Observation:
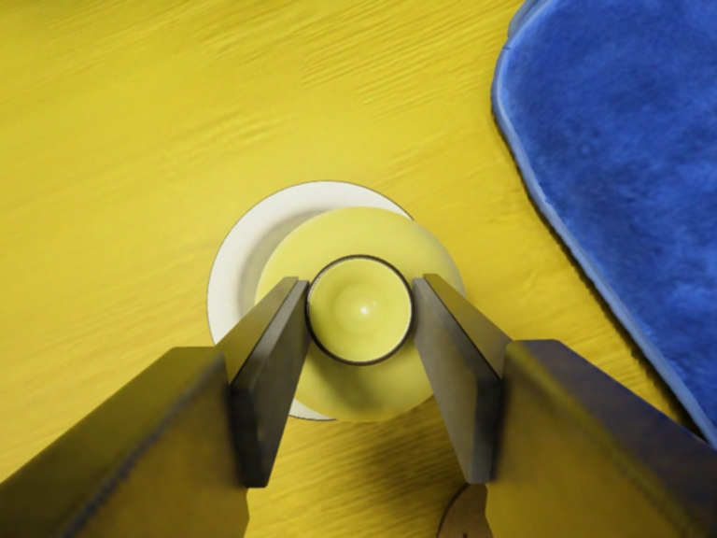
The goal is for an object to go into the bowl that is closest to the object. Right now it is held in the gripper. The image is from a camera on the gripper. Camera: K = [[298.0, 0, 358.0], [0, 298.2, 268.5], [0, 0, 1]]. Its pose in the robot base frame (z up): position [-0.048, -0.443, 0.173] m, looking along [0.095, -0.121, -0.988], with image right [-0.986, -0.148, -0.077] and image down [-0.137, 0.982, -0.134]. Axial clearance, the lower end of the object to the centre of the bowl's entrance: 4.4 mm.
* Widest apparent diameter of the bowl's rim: 230 px
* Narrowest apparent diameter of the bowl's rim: 221 px

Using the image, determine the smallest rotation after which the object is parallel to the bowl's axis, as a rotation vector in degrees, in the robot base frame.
[-1, 4, 0]

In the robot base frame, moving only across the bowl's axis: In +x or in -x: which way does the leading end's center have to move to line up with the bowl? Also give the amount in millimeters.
+x, 15.5 mm
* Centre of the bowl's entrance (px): (322, 294)

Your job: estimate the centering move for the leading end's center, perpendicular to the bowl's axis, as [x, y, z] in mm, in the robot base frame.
[15.5, -3.2, 0.0]
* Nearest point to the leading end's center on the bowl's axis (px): (319, 293)
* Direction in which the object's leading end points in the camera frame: [0.01, 0.13, 0.99]
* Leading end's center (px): (360, 309)

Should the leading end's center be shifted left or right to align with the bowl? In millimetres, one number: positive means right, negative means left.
-14.9

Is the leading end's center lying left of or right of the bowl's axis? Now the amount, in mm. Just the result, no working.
Right, 14.9 mm
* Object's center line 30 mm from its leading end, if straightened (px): (352, 308)

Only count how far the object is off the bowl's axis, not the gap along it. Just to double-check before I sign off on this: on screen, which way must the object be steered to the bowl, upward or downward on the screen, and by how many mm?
Upward, 5.5 mm
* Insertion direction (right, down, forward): [0.08, 0.13, 0.99]

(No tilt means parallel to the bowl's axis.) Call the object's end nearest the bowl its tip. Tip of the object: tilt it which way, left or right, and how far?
4° to the right

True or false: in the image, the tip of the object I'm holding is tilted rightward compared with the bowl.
False
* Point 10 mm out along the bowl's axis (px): (316, 293)
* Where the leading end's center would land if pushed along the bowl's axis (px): (361, 309)

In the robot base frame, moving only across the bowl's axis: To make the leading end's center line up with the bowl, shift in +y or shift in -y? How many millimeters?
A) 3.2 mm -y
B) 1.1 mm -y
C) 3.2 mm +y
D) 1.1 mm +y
A
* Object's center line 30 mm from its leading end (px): (359, 308)
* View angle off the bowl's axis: 12°
